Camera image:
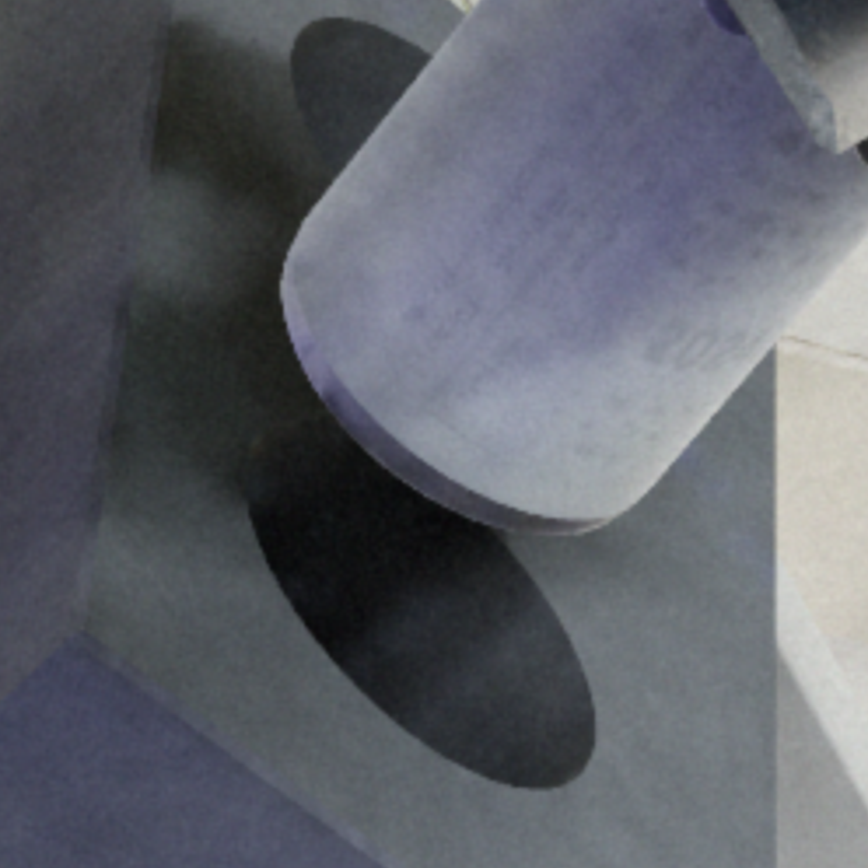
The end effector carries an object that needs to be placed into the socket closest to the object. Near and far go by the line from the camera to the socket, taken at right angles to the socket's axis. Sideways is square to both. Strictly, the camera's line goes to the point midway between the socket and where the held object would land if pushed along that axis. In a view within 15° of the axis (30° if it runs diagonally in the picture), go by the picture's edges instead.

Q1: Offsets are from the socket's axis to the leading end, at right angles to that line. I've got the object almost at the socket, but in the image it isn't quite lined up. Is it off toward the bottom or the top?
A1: top
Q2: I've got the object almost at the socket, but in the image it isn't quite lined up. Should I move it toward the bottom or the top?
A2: bottom
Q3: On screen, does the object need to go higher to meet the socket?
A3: No
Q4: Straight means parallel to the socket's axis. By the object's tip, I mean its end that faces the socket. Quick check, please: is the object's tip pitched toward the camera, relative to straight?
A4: No
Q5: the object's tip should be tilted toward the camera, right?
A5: yes
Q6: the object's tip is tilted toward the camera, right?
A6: no
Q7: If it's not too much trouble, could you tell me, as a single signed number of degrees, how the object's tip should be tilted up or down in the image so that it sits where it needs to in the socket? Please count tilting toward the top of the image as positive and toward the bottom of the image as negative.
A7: +6°
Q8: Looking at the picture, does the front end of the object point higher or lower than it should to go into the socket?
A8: lower
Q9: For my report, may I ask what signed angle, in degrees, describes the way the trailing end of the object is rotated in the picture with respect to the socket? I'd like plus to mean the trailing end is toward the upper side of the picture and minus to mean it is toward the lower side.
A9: +6°
